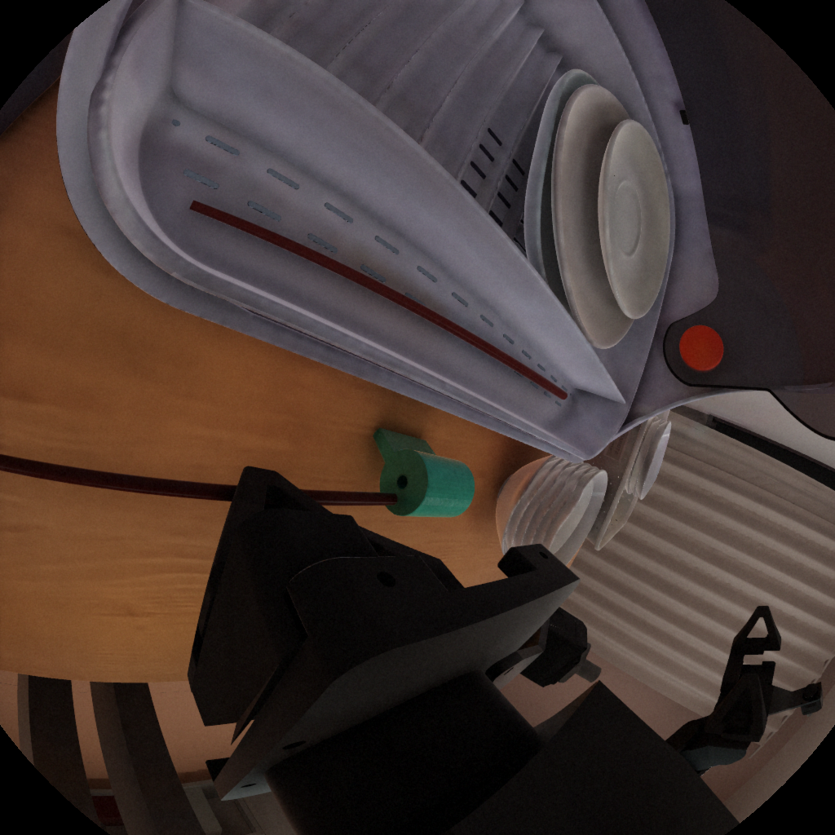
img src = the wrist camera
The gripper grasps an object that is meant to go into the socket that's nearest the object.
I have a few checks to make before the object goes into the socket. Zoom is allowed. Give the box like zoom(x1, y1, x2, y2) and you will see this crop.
zoom(340, 450, 440, 550)
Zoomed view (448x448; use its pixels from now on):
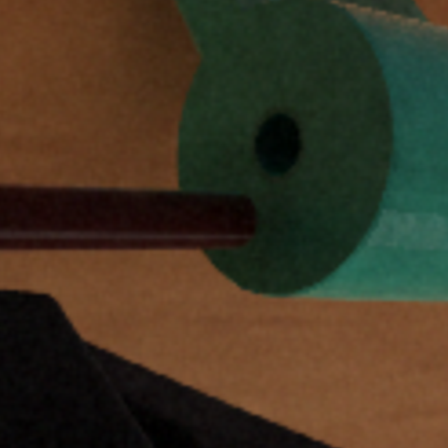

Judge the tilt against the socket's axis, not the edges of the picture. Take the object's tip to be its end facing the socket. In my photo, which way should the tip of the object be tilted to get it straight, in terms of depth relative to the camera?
Toward the camera

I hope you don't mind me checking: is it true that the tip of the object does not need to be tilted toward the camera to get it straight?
No

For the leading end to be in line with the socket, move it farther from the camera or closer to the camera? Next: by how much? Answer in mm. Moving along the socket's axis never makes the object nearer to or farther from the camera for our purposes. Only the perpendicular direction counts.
1.2 mm closer

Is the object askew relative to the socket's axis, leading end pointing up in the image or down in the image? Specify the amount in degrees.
3° up

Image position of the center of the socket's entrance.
(277, 144)

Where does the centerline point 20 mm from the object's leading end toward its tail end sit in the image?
(110, 218)

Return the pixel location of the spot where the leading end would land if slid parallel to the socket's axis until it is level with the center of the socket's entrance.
(262, 222)

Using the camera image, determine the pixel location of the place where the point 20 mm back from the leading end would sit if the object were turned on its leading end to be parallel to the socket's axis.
(102, 206)
